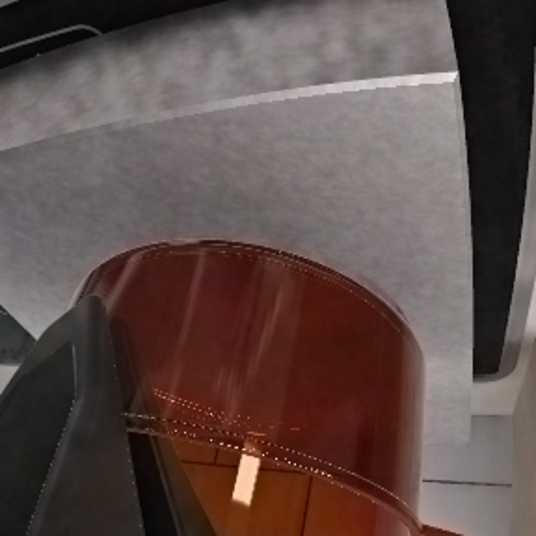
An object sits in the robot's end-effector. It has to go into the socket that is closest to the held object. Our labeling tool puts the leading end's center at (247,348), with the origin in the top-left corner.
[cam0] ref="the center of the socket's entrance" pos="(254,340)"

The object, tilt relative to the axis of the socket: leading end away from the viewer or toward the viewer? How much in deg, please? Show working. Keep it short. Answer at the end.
If it were straight, the object would be seen about 61° from end-on
It's seen about 61° from end-on
Its rear end leans 61 - 61 = 0°
Final answer: 0°
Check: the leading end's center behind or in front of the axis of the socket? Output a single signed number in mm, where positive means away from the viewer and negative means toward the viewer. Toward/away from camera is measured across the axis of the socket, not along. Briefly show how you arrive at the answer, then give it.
Leading end at (247,348), socket at (254,340)
Gap along the axis ≈ 14.6 mm
Pushed straight in, it lands at (258,296)
Its miss has a component of 44.2 px toward the viewer
Scale that way ≈ 2.1 px/mm
Offset = 44.2 / 2.1 = 21.0 mm
Final answer: -21.0
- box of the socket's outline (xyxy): [100, 235, 413, 410]
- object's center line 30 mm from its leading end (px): (217,473)
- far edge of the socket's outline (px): (240,404)
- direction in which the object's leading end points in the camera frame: [0.24, -0.87, 0.44]
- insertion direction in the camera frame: [0.21, -0.87, 0.45]
